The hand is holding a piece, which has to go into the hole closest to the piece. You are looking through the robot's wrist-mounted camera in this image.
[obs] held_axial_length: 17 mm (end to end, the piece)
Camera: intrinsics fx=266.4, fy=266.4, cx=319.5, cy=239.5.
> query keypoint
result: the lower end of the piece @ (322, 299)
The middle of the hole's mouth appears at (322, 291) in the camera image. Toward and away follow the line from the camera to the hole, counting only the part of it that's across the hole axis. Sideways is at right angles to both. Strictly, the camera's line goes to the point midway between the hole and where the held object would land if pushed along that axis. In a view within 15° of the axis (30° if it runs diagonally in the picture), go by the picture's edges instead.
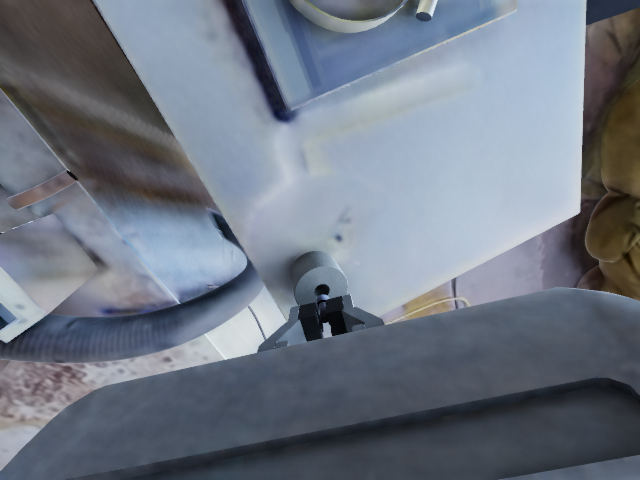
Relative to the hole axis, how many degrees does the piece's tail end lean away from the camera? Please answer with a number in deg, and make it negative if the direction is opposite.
2

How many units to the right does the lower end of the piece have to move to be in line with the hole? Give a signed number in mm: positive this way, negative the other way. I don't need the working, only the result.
1.7

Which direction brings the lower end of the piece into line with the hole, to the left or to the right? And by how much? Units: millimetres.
right, 1.7 mm

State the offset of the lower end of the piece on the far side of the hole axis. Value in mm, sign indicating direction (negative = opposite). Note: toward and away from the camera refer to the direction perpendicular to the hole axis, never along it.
2.7

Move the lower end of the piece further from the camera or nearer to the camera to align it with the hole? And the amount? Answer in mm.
nearer, 2.7 mm

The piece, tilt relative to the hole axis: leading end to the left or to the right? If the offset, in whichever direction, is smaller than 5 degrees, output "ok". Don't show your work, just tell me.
right

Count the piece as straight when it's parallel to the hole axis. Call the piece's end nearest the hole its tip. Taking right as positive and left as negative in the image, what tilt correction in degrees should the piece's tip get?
-12°

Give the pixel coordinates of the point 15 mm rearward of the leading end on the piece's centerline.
(324, 317)

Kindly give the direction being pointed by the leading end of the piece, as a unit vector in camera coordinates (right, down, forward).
[-0.04, -0.45, 0.89]

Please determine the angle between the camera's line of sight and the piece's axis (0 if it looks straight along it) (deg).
40 degrees

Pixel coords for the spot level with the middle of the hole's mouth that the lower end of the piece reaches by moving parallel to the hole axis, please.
(321, 295)

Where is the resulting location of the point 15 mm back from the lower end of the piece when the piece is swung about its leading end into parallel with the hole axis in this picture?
(329, 314)
